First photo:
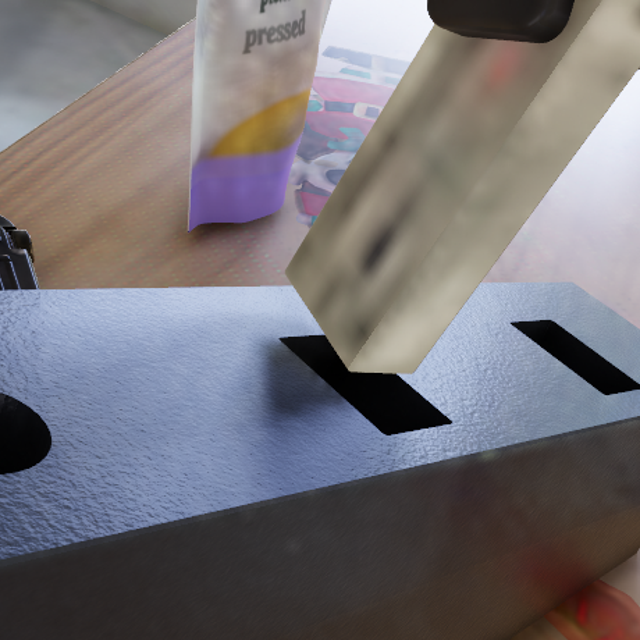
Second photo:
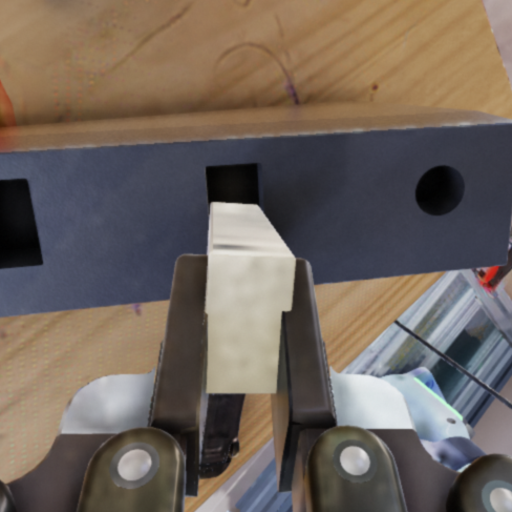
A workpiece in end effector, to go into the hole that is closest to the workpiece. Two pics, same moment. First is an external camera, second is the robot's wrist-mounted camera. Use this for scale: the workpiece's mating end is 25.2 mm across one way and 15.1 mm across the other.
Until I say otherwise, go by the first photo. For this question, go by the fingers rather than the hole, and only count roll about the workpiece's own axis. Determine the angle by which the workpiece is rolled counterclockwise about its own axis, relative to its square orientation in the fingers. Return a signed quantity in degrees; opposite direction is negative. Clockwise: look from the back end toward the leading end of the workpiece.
-1

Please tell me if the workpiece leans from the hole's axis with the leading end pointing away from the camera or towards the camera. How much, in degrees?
Away, 6 deg

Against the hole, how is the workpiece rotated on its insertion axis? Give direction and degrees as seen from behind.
Clockwise 8°

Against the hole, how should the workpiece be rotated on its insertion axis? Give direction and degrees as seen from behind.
Anticlockwise 8°

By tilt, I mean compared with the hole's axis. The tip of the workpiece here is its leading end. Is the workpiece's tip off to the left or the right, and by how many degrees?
The left, 8°

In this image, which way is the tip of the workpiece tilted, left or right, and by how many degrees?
Left, 8 degrees

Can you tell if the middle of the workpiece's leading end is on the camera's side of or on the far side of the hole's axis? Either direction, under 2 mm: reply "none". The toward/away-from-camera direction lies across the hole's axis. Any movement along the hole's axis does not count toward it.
Far side

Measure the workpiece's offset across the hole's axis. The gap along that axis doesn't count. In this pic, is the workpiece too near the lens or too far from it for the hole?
Too far

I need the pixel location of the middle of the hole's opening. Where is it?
(365, 380)

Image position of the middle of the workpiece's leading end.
(347, 323)

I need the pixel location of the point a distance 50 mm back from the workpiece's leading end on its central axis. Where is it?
(510, 74)

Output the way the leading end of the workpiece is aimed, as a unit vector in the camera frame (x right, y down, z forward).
[-0.50, 0.70, 0.51]

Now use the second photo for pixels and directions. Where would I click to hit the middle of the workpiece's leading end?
(231, 242)

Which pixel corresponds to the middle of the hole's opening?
(236, 207)

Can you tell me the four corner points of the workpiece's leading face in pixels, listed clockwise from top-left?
(210, 201), (258, 204), (252, 281), (205, 279)

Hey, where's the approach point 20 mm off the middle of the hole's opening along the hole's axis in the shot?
(240, 228)

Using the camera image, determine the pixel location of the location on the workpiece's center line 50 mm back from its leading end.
(241, 288)

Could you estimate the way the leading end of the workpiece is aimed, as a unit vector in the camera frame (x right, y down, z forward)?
[-0.16, -0.12, 0.98]

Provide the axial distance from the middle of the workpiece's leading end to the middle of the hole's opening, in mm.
4.8 mm

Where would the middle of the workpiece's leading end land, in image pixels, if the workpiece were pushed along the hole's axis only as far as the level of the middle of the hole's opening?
(231, 236)

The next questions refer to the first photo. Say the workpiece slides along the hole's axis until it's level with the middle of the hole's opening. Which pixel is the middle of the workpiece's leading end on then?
(337, 346)
